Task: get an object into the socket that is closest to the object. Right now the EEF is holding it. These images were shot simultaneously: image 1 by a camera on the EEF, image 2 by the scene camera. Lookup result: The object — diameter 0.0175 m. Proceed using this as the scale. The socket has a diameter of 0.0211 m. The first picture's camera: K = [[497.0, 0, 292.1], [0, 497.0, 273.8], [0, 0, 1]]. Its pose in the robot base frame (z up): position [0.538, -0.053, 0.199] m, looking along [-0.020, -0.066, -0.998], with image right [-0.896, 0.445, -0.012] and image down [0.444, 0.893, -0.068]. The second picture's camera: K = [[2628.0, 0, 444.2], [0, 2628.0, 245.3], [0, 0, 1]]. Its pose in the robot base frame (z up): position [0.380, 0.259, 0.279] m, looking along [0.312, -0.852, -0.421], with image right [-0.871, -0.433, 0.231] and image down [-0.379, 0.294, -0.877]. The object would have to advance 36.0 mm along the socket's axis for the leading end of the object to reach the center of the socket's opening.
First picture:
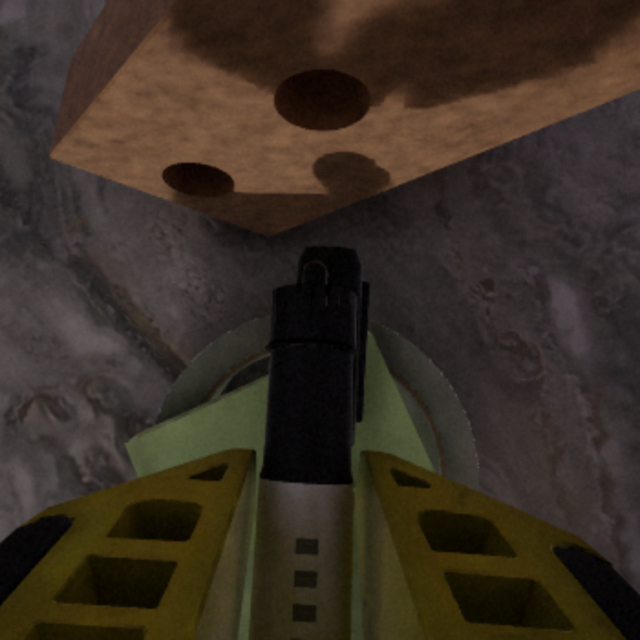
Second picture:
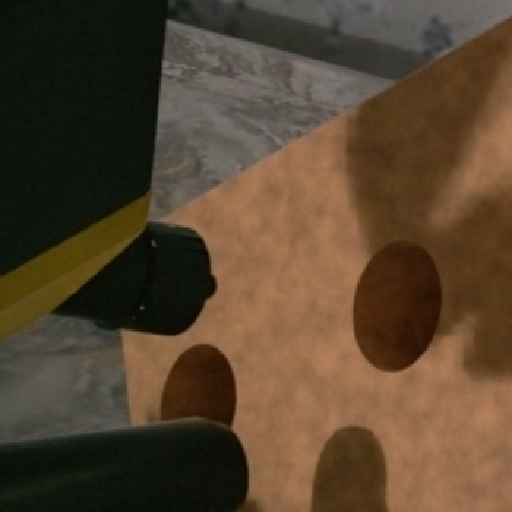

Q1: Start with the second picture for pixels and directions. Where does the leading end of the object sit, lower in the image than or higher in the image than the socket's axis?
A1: Lower

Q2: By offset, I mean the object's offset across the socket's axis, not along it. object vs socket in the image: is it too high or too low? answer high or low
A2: low

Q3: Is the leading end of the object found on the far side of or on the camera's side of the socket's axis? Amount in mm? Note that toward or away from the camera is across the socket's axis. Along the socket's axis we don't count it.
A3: Far side, 1 mm

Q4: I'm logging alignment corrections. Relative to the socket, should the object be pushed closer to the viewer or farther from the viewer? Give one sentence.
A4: It should be pushed closer to the viewer.
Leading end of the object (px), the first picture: (315, 261)
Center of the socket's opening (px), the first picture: (322, 102)
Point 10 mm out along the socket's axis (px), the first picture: (320, 142)
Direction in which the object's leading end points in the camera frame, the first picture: [0.05, -0.95, 0.31]
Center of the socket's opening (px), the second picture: (396, 306)
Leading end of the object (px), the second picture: (213, 287)
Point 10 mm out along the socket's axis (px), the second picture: (349, 298)
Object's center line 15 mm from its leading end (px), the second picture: (133, 273)
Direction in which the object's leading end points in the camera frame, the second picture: [0.72, 0.15, 0.67]
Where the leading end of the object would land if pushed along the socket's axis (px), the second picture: (391, 316)
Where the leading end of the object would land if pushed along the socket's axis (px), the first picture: (321, 108)
